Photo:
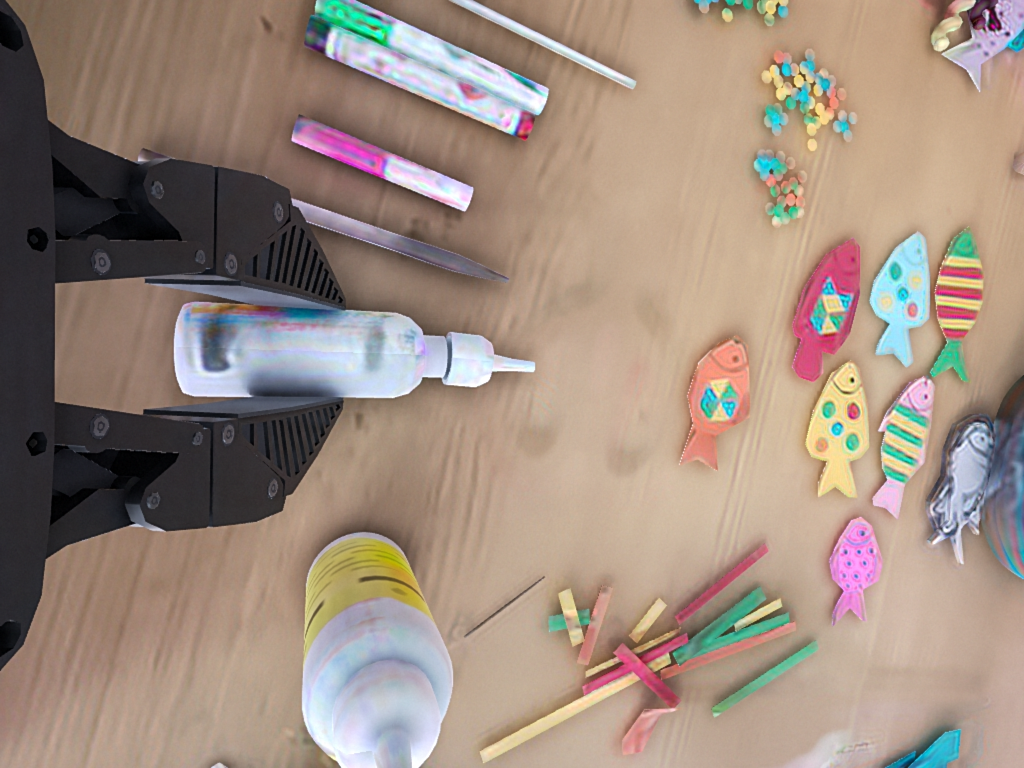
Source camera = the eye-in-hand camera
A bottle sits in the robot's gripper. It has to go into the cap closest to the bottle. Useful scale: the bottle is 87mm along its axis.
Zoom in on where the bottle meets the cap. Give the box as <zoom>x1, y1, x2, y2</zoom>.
<zoom>270, 260, 460, 450</zoom>
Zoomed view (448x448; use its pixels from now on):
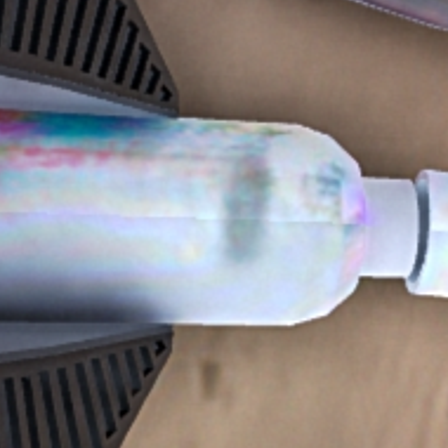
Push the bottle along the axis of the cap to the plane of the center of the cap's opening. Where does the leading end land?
[417, 229]
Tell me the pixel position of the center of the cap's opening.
[417, 231]
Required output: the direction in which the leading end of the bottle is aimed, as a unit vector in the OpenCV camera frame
[0.94, 0.01, 0.34]
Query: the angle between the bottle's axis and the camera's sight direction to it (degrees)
77
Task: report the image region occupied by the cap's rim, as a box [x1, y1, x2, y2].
[405, 179, 430, 283]
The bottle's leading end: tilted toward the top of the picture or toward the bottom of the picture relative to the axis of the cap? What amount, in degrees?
4° up
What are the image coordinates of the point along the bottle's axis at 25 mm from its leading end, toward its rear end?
[247, 223]
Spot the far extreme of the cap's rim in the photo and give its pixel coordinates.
[406, 230]
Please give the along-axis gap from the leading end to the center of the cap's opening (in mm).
1.7
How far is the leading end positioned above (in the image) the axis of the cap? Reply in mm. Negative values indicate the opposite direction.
+0.3
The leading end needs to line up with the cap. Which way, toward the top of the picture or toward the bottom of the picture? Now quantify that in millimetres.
0.3 mm down
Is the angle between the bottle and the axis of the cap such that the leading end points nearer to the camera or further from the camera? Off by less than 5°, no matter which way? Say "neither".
neither
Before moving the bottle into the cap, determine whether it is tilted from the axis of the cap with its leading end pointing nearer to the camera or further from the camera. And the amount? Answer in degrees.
1° further
